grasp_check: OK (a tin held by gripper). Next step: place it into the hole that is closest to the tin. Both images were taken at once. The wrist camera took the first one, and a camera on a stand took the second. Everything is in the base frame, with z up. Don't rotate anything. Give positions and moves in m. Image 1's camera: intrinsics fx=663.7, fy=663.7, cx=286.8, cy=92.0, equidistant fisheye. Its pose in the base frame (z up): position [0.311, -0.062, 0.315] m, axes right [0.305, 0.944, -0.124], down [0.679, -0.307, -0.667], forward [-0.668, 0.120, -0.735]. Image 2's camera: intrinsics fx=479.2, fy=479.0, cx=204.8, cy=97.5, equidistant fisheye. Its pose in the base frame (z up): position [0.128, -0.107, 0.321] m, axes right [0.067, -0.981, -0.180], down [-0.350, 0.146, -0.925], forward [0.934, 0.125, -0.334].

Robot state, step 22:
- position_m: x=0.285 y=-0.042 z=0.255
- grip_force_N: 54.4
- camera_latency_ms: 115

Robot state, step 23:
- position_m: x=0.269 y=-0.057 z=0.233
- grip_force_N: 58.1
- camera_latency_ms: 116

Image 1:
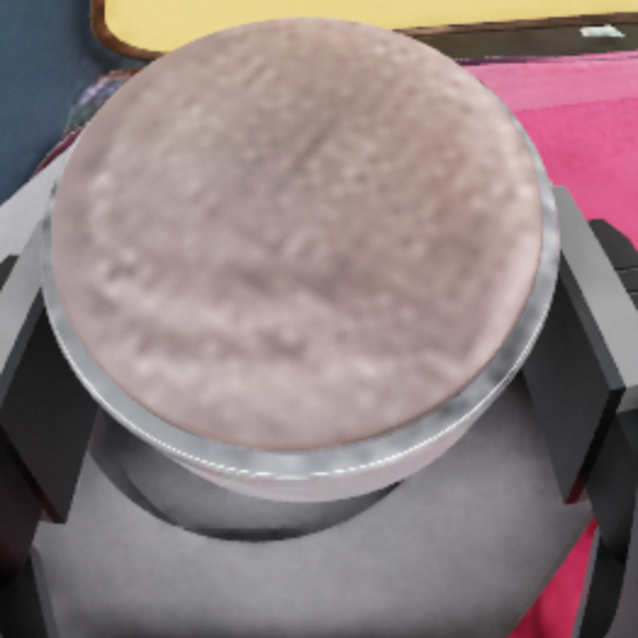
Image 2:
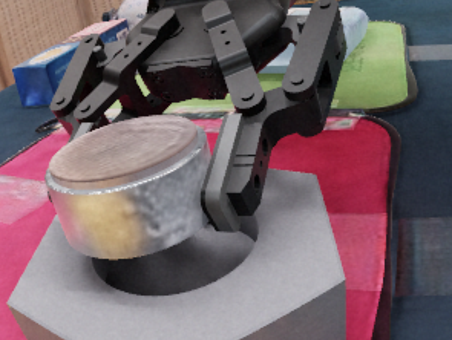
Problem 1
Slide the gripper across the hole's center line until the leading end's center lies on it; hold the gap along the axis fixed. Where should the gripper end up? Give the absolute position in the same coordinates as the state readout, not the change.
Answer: x=0.268 y=-0.066 z=0.233
